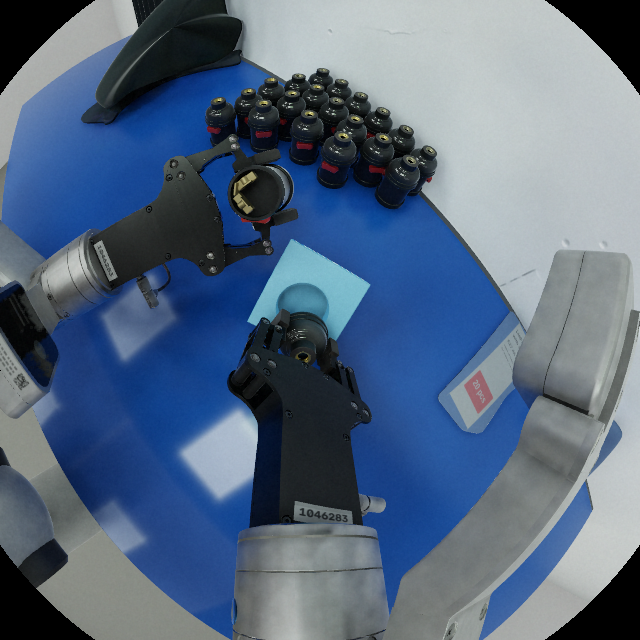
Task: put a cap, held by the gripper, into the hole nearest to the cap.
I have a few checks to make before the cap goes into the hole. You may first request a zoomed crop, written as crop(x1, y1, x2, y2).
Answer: crop(240, 260, 390, 410)
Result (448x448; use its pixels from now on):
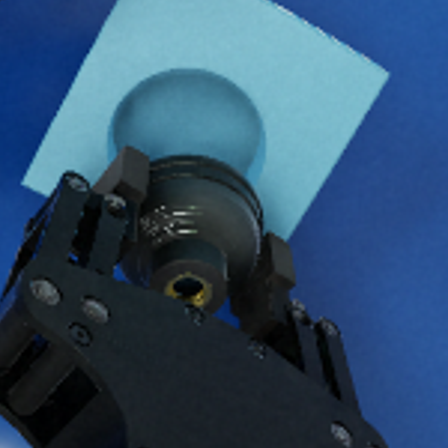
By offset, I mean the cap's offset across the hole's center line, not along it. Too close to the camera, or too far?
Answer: Too far.
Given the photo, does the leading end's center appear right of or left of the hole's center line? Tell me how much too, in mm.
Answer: right, 0.3 mm
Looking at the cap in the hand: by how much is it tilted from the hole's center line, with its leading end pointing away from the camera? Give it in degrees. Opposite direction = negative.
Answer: -14.8
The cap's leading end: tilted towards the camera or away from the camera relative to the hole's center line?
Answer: towards
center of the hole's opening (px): (186, 147)
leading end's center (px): (186, 218)
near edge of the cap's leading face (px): (187, 152)
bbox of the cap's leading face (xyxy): [110, 152, 262, 278]
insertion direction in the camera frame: [-0.06, -0.29, 0.96]
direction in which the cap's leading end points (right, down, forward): [-0.06, -0.52, 0.85]
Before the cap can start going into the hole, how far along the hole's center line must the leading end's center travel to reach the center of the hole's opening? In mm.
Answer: Hard to tell from nearly end-on: probably 0 to 12 mm. A side view would settle it.
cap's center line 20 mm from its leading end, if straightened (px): (186, 246)
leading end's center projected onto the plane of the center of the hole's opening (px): (186, 212)
